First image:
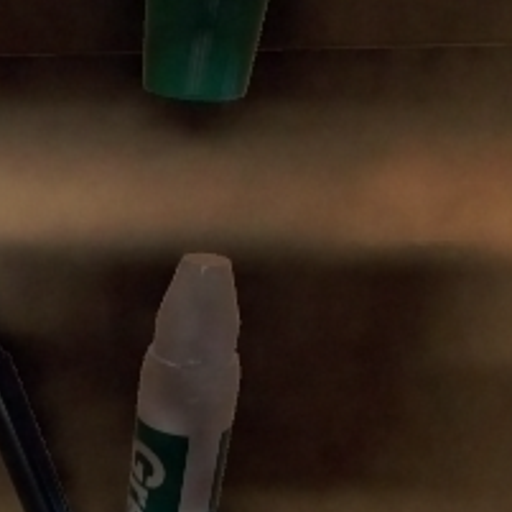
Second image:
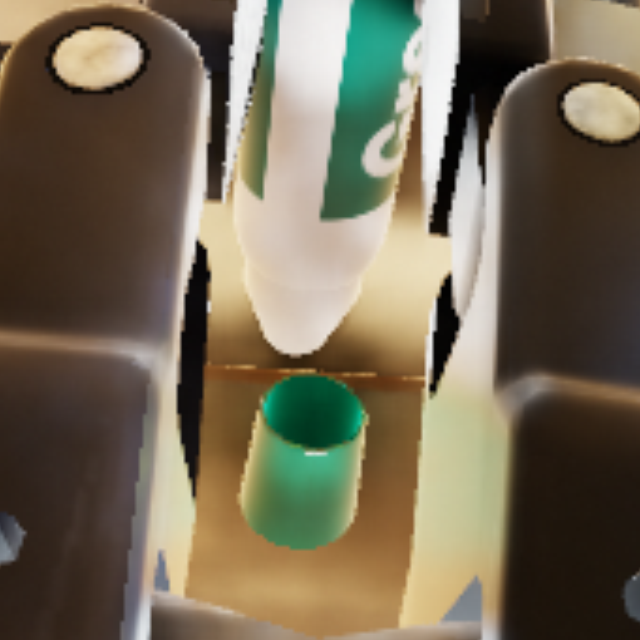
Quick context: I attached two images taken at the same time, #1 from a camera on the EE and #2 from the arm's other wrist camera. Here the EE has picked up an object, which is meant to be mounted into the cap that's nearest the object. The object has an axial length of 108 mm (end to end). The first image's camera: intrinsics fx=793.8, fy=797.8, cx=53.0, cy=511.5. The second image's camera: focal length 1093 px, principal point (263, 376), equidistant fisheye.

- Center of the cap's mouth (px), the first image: (193, 89)
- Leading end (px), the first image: (206, 259)
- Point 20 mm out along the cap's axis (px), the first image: (175, 219)
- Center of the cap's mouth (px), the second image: (313, 411)
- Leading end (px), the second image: (295, 330)
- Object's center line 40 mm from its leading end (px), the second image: (329, 81)
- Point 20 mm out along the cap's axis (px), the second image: (328, 314)
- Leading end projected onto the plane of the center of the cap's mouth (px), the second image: (279, 448)
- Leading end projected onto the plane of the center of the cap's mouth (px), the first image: (232, 102)
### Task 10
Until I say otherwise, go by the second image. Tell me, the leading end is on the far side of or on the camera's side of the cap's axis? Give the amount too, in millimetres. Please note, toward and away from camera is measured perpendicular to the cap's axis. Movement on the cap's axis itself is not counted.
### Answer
Camera's side, 8.3 mm
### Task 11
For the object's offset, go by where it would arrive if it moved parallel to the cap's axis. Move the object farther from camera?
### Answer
Yes
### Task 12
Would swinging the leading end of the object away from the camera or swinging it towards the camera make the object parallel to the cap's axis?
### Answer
Towards
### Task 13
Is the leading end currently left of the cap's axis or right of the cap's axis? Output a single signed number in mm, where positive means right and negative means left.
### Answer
-4.1
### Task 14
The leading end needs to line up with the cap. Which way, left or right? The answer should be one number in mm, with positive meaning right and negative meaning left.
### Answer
4.1
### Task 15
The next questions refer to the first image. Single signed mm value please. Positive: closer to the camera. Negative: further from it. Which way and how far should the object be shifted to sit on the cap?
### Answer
-6.9
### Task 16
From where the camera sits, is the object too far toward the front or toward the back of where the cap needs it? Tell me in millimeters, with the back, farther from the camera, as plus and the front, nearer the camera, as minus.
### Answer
-6.9 mm
